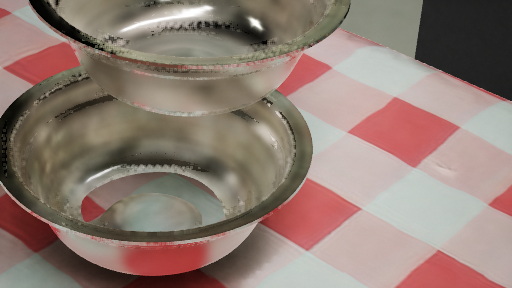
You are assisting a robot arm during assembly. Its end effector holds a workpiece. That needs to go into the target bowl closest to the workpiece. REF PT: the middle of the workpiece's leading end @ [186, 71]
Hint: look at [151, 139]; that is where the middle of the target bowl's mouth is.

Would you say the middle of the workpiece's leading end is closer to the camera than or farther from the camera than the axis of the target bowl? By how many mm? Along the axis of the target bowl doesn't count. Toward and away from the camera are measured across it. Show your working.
Lower end at [186, 71], target bowl at [151, 139]
Gap along the axis ≈ 14.8 mm
Pushed straight in, it lands at [185, 99]
Its miss has a component of 40.1 px farther from the camera
Scale that way ≈ 1.32 px/mm
Offset = 40.1 / 1.32 = 30.4 mm
Final answer: 30.4 mm farther

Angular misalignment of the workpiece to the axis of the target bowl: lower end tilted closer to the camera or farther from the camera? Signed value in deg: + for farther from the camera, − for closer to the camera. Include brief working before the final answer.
Lower end at [186, 71]
30 mm back along its center line: [188, 10]
If it were straight, that would be at [187, 10]
The difference has a component of 0.2 px farther from the camera
At about 1.18 px/mm, that's 0.2 / 1.18 = 0.2 mm
Its tail end leans asin(0.2 / 30) = 0° that way
Final answer: 0

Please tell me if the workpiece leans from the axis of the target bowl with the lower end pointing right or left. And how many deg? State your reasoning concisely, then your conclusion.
Lower end at [186, 71]
30 mm back along its center line: [188, 10]
If it were straight, that would be at [187, 10]
The difference has a component of 0.9 px right
At about 2.39 px/mm, that's 0.9 / 2.39 = 0.4 mm
Its tail end leans asin(0.4 / 30) = 1° that way, so its lower end points left
Final answer: 1° left

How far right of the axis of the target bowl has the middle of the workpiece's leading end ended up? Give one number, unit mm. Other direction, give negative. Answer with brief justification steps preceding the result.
Lower end at [186, 71], target bowl at [151, 139]
Gap along the axis ≈ 14.8 mm
Pushed straight in, it lands at [185, 99]
Its miss has a component of 33.7 px right
Scale that way ≈ 2.34 px/mm
Offset = 33.7 / 2.34 = 14.4 mm
Final answer: +14.4
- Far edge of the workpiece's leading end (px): [186, 29]
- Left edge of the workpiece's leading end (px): [102, 69]
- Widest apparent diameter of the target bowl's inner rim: 289 px
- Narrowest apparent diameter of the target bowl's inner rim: 166 px
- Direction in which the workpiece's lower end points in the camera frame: [-0.06, 0.82, 0.58]
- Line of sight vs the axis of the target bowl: 55°
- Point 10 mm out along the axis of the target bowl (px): [151, 119]
